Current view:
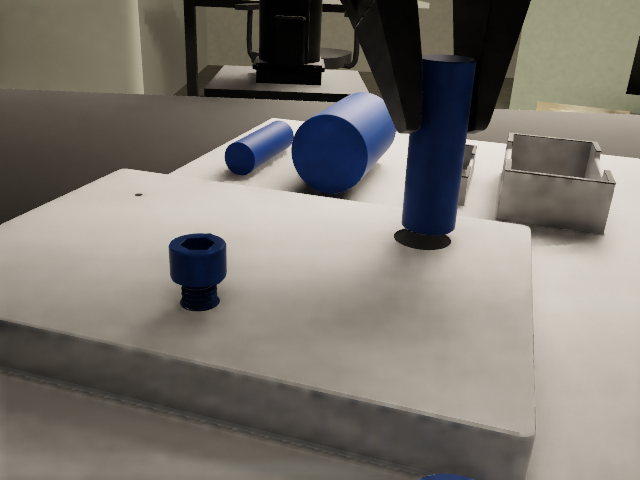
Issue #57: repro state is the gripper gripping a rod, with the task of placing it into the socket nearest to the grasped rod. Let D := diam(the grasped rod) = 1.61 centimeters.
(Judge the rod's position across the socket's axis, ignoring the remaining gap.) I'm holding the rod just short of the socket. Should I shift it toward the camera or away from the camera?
I should shift it toward the camera.
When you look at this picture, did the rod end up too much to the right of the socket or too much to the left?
right
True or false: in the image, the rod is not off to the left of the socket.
True
